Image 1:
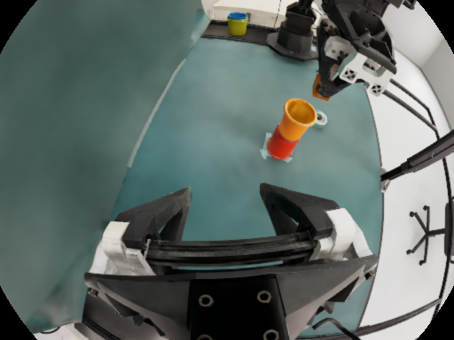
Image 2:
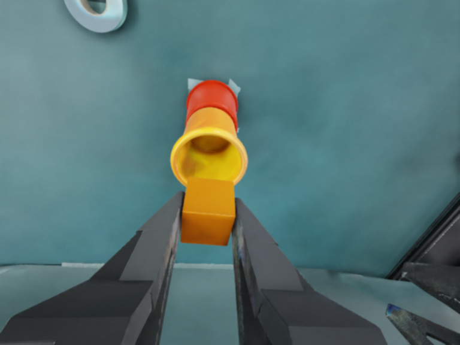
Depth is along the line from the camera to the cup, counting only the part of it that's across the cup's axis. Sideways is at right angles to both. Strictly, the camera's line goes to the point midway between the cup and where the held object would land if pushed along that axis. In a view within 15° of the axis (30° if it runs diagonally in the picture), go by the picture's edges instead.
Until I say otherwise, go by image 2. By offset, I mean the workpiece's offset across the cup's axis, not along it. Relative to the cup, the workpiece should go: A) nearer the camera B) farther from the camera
B

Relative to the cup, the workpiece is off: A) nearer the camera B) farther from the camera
A

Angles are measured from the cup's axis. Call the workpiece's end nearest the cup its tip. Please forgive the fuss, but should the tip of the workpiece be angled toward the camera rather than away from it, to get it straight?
No
